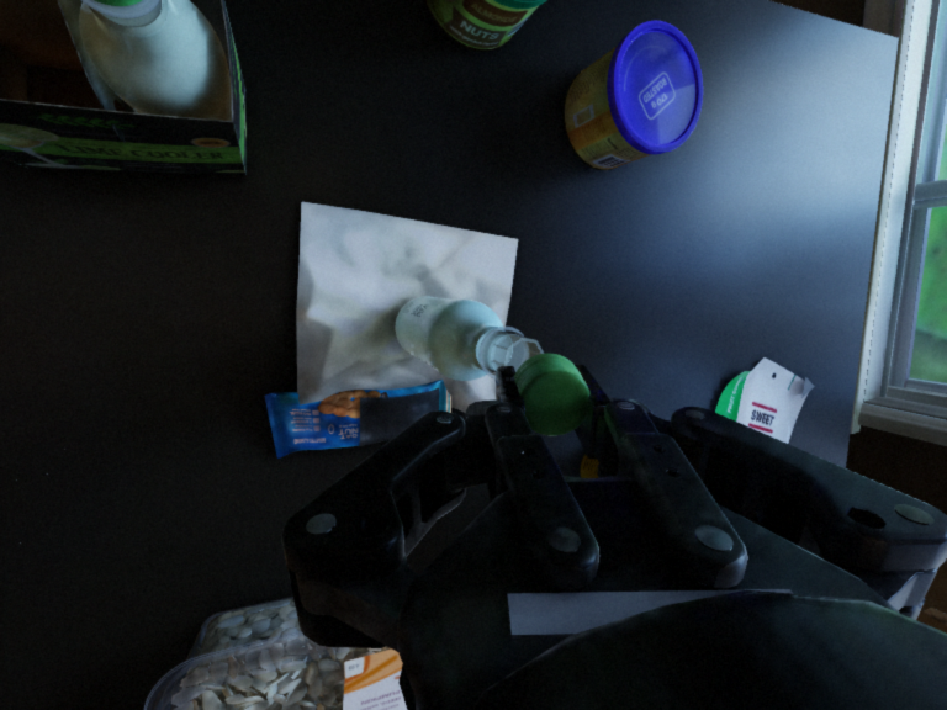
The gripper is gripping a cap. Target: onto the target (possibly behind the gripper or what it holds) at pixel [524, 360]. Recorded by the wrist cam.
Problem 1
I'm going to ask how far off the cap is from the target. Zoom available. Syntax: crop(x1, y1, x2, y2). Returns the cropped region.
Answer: crop(450, 320, 620, 490)
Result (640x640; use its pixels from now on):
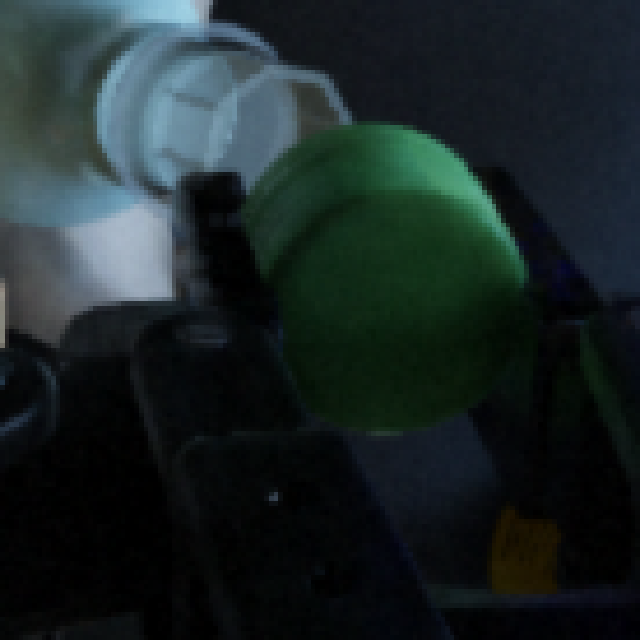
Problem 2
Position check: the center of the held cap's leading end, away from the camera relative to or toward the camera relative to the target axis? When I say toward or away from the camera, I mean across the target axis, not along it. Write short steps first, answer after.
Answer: Leading end at [361, 243], target at [281, 150]
Gap along the axis ≈ 25.3 mm
Pushed straight on, it lands at [241, 194]
Its miss has a component of 21.5 px toward the camera
Scale that way ≈ 7.39 px/mm
Offset = 21.5 / 7.39 = 2.9 mm
Answer: Toward
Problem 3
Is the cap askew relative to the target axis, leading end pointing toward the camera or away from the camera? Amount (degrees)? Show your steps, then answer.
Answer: Leading end at [361, 243]
10 mm back along its center line: [380, 284]
If it were straight, that would be at [418, 266]
The difference has a component of 24.1 px toward the camera
At about 8.56 px/mm, that's 24.1 / 8.56 = 2.8 mm
Its rear end leans asin(2.8 / 10) = 16° that way, so its leading end points away from the camera
Answer: 16° away
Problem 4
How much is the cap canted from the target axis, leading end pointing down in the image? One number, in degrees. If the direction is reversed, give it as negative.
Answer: -17
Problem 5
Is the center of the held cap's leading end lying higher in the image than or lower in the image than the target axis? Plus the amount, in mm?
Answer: 6.5 mm lower
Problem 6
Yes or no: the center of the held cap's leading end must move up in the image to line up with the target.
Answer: Yes
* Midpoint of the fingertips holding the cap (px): [336, 253]
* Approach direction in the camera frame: [-0.39, -0.16, 0.91]
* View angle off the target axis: 32°
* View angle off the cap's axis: 25°
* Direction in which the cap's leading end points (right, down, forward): [-0.02, -0.32, 0.95]
